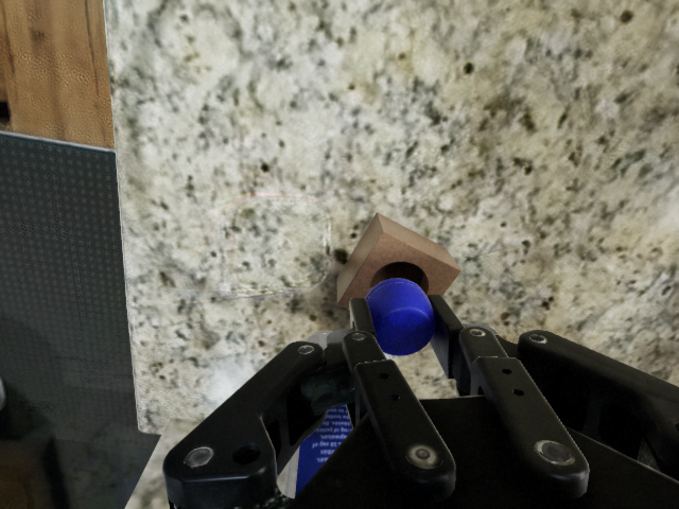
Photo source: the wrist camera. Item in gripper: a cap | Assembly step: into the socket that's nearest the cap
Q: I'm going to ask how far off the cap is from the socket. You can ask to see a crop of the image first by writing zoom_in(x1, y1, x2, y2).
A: zoom_in(340, 230, 470, 360)
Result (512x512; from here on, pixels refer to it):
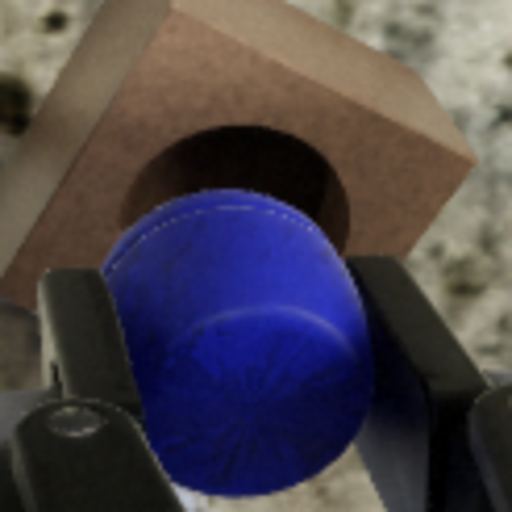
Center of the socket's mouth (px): [233, 230]
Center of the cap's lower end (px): [214, 289]
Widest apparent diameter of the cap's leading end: 242 px
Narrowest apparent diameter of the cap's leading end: 201 px
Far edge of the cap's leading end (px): [243, 383]
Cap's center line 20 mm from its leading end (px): [243, 391]
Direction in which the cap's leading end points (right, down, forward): [-0.02, -0.43, 0.90]
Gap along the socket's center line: 21.6 mm
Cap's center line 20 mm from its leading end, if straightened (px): [242, 388]
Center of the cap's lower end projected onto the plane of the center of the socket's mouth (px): [190, 204]
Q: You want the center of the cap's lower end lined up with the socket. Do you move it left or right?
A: Right
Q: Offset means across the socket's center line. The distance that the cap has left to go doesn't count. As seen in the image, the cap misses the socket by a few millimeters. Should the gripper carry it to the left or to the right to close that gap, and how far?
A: To the right, 4.6 mm
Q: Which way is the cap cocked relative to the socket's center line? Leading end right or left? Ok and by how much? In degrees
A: 0°
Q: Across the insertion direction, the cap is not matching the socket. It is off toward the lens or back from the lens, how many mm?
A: Toward the lens, 5.9 mm.
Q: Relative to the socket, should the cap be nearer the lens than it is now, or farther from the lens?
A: Farther
